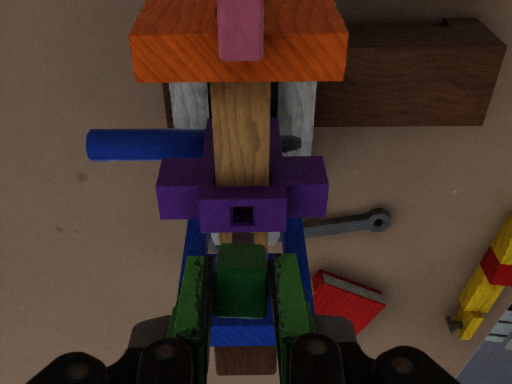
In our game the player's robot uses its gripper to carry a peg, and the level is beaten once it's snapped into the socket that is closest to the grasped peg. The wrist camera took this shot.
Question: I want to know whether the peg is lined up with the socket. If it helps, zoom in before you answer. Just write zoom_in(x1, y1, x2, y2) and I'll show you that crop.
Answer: zoom_in(190, 180, 320, 310)
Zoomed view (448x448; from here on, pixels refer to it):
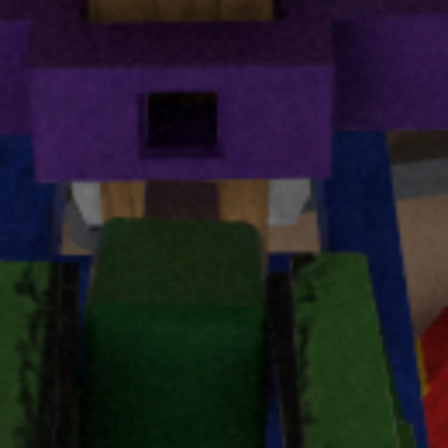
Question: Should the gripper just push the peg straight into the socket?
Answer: Not yet. Swing the peg's back end 24° further from the camera, pivoting on its leading end. Roll it 3° anticlockwise, as seen from its back end. Then push it straight in.
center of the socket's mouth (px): [181, 125]
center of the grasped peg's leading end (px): [181, 200]
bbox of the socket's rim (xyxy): [141, 94, 221, 155]
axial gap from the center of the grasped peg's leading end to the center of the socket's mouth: 13.0 mm
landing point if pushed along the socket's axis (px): [181, 126]
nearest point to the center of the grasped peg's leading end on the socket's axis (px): [181, 198]
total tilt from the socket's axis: 24°
